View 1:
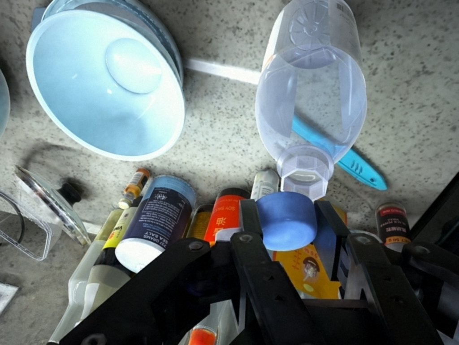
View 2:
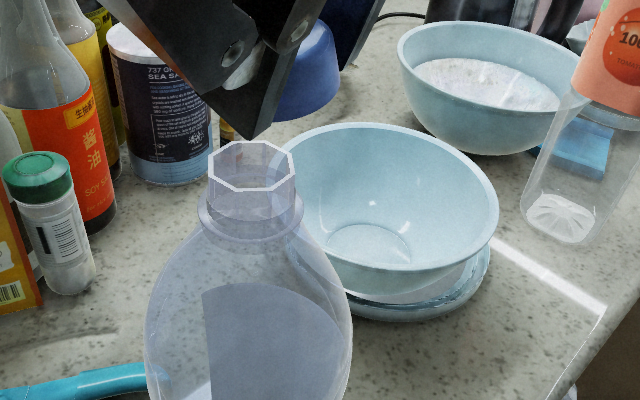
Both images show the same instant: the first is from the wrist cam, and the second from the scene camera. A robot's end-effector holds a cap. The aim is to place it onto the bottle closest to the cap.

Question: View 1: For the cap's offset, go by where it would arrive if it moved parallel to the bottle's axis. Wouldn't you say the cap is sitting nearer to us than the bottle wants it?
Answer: Yes

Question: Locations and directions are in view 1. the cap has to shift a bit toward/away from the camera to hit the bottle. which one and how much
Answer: away, 3 mm

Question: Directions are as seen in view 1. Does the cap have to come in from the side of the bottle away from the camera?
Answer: No

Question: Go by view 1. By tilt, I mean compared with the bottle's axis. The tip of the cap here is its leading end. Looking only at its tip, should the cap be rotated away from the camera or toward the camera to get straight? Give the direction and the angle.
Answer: Away from the camera, 8°

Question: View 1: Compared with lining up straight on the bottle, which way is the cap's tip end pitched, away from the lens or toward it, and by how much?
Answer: Toward the lens, 8°

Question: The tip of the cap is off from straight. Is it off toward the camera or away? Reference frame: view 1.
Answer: toward

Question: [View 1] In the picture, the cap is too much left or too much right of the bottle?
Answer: Too much left

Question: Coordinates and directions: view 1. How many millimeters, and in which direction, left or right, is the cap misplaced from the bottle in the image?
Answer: 10 mm, left

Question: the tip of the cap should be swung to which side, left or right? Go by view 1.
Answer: right

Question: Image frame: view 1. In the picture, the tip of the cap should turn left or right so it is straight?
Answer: right

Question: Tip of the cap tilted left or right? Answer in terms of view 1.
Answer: Left
